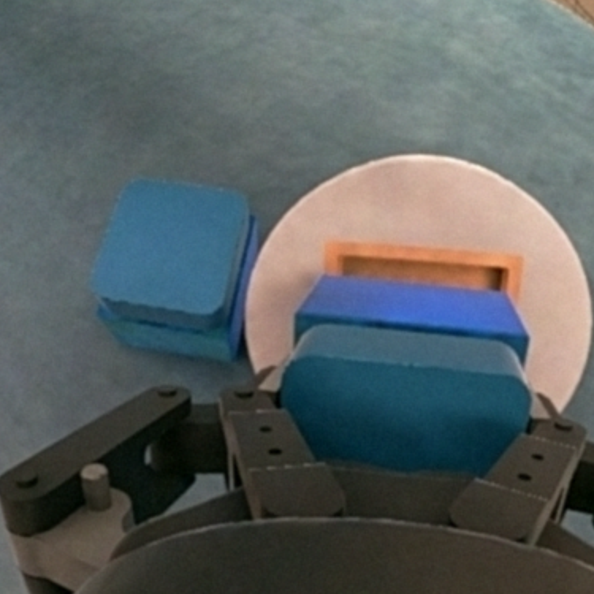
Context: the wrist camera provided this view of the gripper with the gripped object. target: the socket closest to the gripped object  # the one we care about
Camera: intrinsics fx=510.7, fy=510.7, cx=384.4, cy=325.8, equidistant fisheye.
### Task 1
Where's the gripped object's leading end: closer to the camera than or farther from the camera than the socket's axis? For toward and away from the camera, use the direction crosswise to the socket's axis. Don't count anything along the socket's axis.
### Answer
farther
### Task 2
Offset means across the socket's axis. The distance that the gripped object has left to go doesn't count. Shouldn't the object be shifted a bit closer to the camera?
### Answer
Yes
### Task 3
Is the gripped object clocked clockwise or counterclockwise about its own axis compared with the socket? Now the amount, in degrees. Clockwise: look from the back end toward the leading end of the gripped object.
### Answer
clockwise, 1°
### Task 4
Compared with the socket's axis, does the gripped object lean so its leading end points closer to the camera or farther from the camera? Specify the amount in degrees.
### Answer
0°
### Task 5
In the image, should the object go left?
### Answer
No
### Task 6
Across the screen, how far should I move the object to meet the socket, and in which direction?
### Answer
3 mm to the right
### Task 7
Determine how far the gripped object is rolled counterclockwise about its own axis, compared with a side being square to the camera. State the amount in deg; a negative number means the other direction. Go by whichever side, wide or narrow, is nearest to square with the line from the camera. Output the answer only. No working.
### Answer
-1
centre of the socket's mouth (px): [417, 340]
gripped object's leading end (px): [406, 369]
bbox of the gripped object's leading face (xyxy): [315, 273, 509, 450]
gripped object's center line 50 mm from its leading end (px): [399, 452]
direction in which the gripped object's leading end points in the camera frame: [0.07, -0.36, 0.93]
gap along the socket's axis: 22 mm
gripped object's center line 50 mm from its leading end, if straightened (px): [397, 453]
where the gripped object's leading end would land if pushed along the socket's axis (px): [408, 343]
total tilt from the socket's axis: 1°
